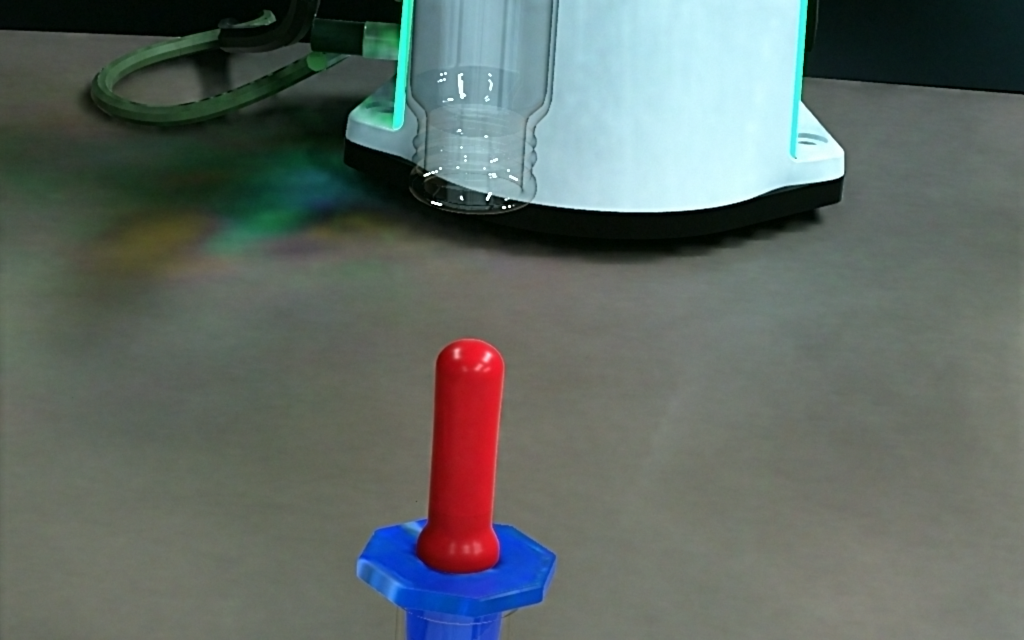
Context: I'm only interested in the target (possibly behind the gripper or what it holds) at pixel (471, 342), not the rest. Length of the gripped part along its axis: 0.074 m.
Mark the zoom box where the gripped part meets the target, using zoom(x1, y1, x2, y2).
zoom(280, 30, 690, 440)
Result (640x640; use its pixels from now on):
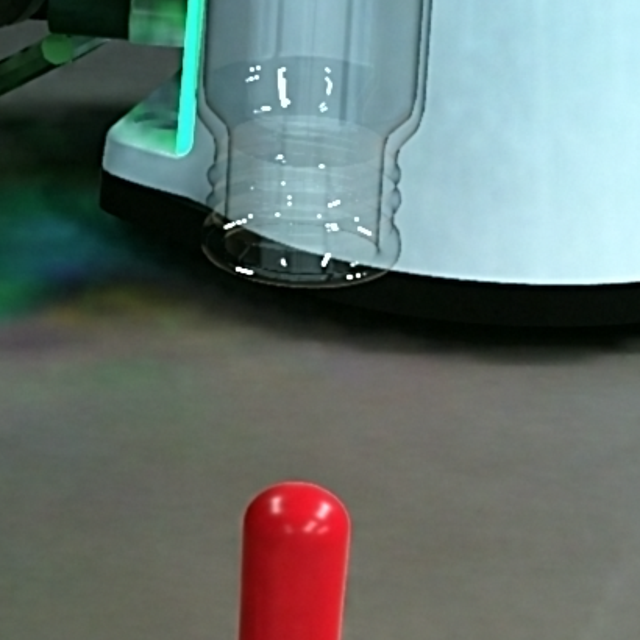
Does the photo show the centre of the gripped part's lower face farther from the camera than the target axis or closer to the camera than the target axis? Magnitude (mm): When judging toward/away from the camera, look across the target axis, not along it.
2.9 mm farther
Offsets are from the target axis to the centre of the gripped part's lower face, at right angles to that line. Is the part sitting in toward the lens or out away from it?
out
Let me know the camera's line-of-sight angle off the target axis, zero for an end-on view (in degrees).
70
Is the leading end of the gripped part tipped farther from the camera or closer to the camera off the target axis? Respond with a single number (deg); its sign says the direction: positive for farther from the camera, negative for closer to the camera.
3
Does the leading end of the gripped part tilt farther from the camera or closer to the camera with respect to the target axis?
Farther
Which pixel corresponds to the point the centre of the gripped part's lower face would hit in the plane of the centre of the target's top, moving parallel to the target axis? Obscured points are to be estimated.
(285, 478)
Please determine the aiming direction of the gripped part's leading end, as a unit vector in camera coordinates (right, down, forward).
[-0.06, 0.92, 0.39]
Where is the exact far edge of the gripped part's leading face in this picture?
(302, 219)
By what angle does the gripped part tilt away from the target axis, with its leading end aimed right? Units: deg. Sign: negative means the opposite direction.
0
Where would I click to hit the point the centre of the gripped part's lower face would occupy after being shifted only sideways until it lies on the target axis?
(313, 262)
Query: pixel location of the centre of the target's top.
(298, 487)
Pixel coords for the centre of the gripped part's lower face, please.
(300, 254)
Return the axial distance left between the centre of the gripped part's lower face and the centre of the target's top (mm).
27.9
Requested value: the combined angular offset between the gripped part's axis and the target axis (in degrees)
3
